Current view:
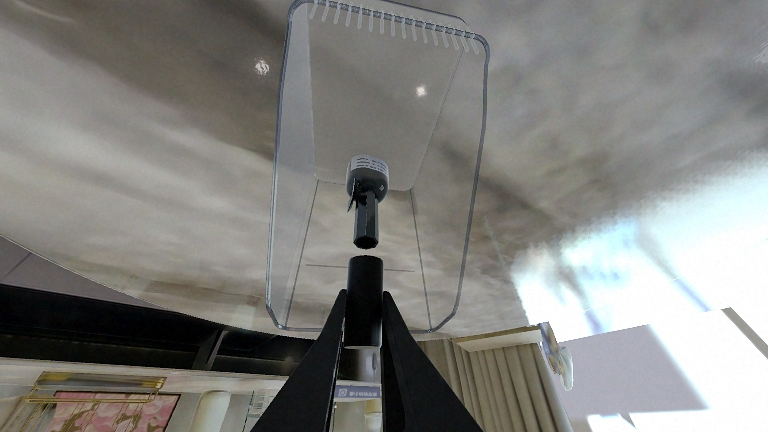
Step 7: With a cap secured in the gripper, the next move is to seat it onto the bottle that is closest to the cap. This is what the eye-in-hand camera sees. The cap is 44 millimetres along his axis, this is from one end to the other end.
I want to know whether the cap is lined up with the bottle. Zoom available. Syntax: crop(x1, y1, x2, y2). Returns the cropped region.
crop(270, 210, 470, 410)
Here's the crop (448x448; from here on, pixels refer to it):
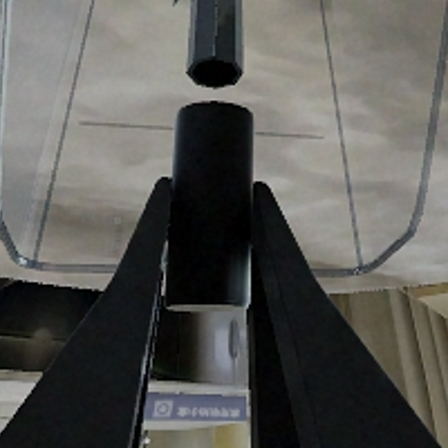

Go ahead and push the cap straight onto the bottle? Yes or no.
No. Tilt the cap's back end 8° towards the camera, pivoting on its leading end. Then guide it straight on.

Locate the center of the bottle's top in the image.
(215,73)

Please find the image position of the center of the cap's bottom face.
(215,117)

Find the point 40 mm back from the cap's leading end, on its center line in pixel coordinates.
(207,287)

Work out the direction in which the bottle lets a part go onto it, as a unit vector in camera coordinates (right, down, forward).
[-0.03, -0.76, 0.65]

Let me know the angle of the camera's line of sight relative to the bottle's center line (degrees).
55°

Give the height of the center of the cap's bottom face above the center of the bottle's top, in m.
0.014 m

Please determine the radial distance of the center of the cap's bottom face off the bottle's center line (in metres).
0.001 m
